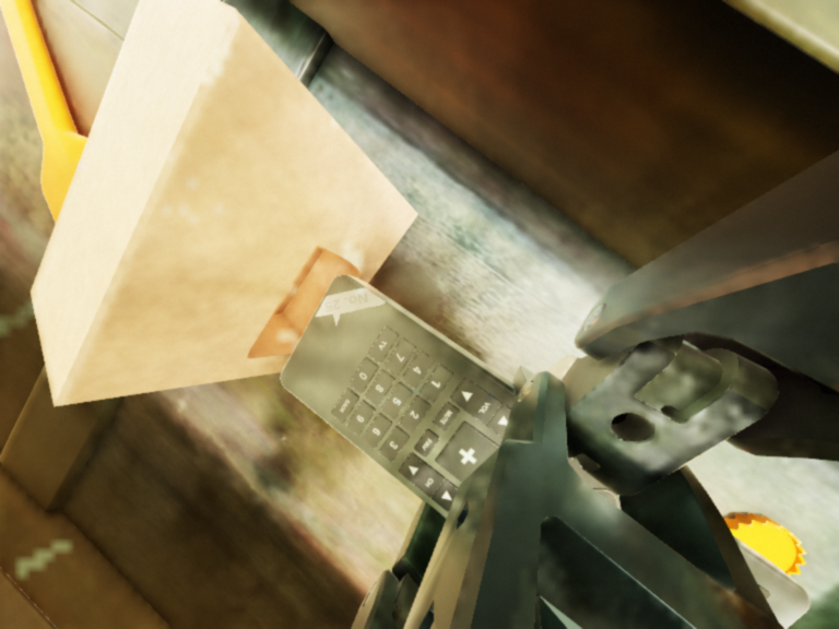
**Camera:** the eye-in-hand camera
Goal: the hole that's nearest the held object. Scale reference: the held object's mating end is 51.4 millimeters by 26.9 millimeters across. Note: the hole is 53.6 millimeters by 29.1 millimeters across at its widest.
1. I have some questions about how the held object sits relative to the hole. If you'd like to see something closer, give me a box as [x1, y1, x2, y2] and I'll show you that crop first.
[220, 129, 720, 629]
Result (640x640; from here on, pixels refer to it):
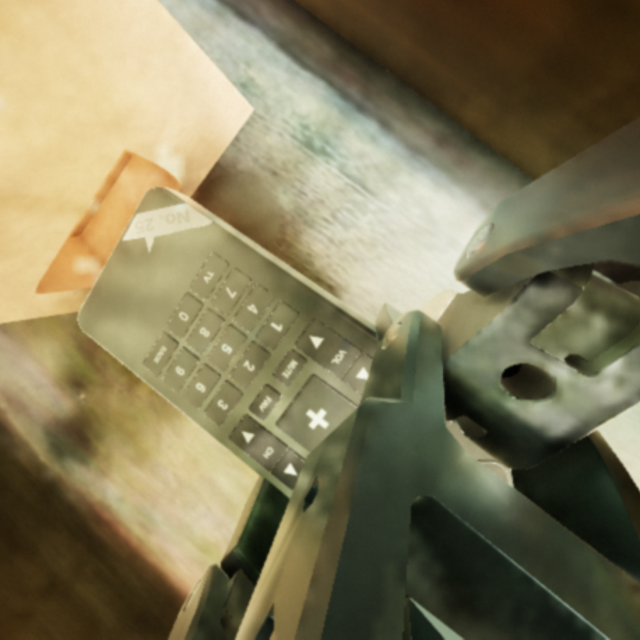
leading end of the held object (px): (134, 250)
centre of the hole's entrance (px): (115, 231)
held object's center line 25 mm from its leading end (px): (193, 294)
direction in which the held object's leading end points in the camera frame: [-0.82, -0.55, 0.16]
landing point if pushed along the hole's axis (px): (123, 237)
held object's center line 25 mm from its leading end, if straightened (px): (179, 304)
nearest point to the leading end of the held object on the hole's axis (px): (127, 245)
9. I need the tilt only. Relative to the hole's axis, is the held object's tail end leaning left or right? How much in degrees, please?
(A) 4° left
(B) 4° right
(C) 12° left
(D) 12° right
D
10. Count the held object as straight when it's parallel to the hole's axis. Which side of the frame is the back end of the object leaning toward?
Right
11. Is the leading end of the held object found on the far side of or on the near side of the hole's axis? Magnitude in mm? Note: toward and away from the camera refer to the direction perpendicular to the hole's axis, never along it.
5 mm to the far side
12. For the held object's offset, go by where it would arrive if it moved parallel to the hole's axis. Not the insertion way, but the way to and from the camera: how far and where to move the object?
5 mm closer to the camera
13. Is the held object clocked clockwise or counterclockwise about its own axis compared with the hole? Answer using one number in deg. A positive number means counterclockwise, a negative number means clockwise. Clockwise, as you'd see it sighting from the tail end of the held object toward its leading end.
-1
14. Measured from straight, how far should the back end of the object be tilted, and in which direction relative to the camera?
8°, toward the camera
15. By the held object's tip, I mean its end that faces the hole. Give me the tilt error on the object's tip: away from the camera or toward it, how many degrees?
Toward the camera, 8°
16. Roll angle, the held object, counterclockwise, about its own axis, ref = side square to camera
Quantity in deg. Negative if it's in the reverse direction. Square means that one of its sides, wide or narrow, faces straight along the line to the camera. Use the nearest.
24
